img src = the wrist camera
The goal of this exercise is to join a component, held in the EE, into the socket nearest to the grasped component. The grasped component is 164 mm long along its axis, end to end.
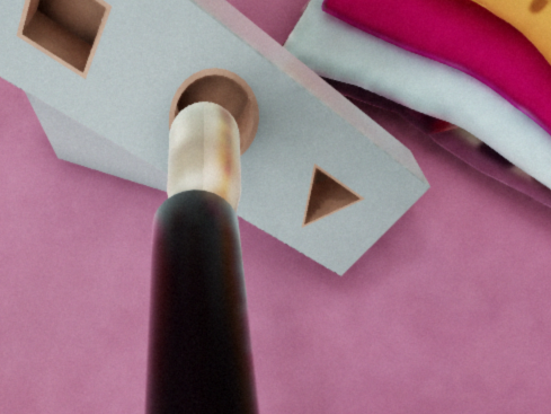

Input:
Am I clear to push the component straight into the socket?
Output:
No. Shift the component 3.5 mm to the right and 1.7 mm further from the camera. Then guide it straight in.

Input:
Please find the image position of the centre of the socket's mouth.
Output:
(213, 122)

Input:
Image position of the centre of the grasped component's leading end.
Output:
(204, 137)

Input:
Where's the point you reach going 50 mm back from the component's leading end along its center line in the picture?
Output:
(208, 228)

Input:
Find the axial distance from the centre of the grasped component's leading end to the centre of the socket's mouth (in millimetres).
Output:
15.7 mm

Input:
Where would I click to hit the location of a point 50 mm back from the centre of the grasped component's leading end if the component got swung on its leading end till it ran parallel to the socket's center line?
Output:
(207, 223)

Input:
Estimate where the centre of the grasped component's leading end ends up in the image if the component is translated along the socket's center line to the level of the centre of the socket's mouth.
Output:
(203, 117)

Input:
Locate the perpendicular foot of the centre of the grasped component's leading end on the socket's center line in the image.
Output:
(214, 142)
